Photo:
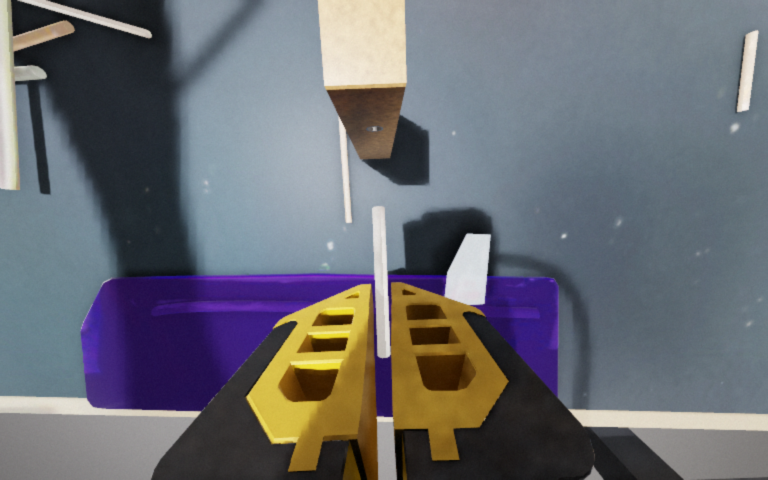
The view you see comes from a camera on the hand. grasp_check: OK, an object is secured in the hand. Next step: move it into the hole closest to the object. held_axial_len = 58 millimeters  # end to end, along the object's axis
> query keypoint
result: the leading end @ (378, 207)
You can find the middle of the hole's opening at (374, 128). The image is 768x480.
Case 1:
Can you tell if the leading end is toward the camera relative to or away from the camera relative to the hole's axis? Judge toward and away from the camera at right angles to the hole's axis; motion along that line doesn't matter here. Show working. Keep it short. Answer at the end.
Leading end at (378, 207), hole at (374, 128)
Gap along the axis ≈ 31.0 mm
Pushed straight in, it lands at (374, 124)
Its miss has a component of 4.2 px toward the camera
Scale that way ≈ 0.79 px/mm
Offset = 4.2 / 0.79 = 5.3 mm
Answer: Toward
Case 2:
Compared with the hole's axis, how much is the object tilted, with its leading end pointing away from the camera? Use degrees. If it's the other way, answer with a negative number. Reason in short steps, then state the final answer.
Leading end at (378, 207)
50 mm back along its center line: (383, 335)
If it were straight, that would be at (383, 323)
The difference has a component of 14.9 px toward the camera
At about 1.3 px/mm, that's 14.9 / 1.3 = 11.5 mm
Its back end leans asin(11.5 / 50) = 13° that way, so its leading end points away from the camera
Answer: 13
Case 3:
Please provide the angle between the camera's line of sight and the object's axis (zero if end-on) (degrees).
78°
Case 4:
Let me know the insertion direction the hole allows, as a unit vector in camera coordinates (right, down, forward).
[-0.04, -0.99, -0.16]
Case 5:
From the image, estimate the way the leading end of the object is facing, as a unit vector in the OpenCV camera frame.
[-0.04, -1.00, 0.07]
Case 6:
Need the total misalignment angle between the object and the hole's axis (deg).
13°
